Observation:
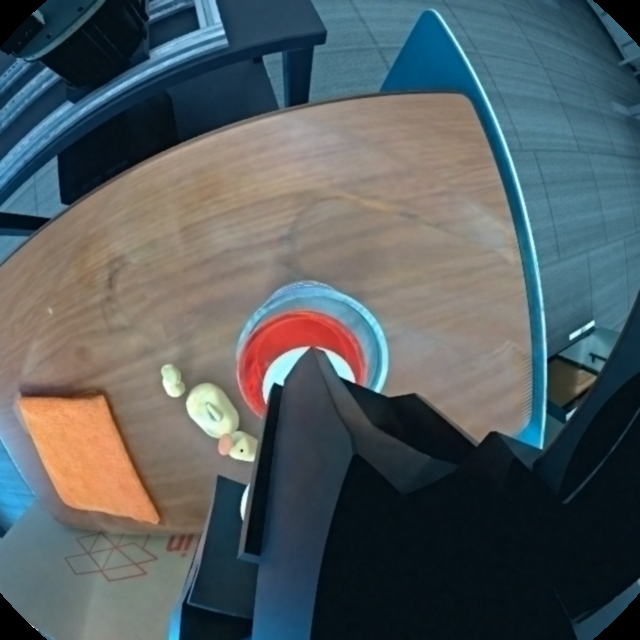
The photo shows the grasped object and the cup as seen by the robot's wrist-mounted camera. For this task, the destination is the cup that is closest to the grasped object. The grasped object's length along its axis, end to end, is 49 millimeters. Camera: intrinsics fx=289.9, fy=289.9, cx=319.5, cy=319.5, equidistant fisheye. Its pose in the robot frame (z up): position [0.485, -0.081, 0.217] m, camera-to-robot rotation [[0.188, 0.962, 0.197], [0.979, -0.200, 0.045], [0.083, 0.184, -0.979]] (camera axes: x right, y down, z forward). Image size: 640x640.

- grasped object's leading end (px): [309, 388]
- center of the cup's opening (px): [302, 377]
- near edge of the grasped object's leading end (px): [305, 346]
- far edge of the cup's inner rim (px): [307, 427]
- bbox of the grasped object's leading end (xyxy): [263, 346, 354, 425]
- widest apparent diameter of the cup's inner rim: 119 px
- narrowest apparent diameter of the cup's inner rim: 109 px
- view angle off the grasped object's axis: 29.6°
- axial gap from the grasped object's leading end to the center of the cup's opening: 11.9 mm
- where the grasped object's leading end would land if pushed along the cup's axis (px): [307, 375]
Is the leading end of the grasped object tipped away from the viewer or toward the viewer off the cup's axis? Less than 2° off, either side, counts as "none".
toward
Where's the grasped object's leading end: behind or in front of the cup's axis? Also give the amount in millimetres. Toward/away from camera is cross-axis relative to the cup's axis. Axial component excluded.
in front, 0.6 mm
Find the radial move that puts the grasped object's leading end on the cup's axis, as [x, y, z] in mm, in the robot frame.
[0.4, -2.0, 0.0]
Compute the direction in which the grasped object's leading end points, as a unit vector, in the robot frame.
[-0.09, 0.02, -1.00]
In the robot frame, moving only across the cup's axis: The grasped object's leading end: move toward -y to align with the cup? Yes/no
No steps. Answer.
yes
